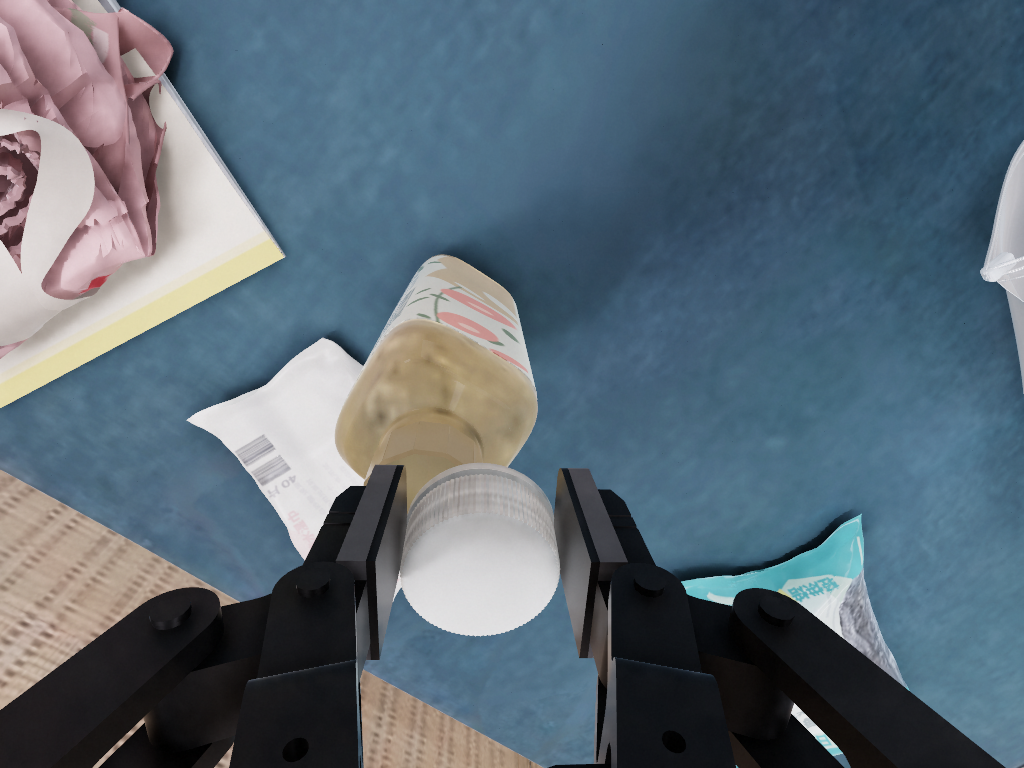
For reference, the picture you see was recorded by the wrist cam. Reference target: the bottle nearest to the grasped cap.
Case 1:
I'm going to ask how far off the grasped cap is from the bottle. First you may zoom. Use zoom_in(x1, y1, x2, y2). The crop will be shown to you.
zoom_in(270, 338, 700, 768)
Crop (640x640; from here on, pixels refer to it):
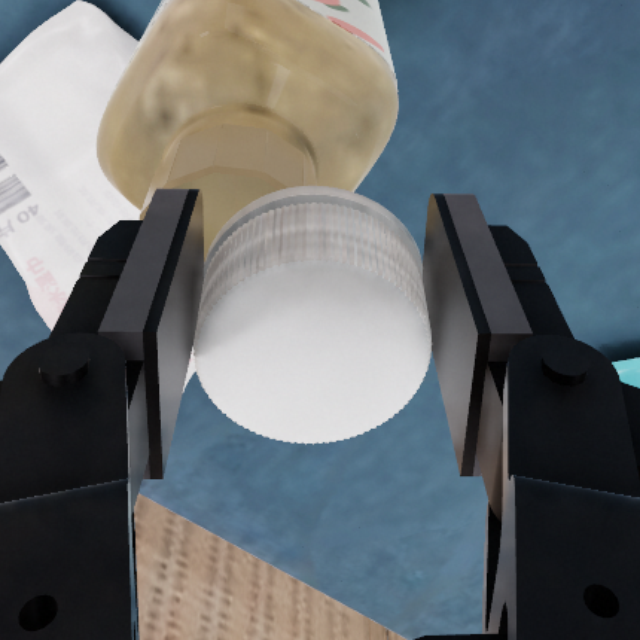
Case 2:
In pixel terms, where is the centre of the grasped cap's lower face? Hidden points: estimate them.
(313, 280)
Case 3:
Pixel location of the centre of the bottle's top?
(228, 245)
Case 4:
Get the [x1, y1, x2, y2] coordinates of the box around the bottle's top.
[136, 166, 319, 317]
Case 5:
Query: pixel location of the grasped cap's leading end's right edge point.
(421, 286)
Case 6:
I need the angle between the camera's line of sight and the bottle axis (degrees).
36°
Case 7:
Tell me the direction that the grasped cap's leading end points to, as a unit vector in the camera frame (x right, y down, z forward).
[-0.06, -0.37, 0.93]
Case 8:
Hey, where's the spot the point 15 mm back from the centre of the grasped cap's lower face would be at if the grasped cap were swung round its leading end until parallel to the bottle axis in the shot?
(313, 342)
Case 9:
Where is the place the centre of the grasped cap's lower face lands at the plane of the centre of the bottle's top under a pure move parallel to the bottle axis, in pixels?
(313, 261)
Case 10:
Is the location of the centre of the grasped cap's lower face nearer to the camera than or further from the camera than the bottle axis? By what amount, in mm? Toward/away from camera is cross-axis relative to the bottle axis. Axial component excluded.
further, 2 mm
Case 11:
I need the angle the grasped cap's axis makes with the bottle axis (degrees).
1°
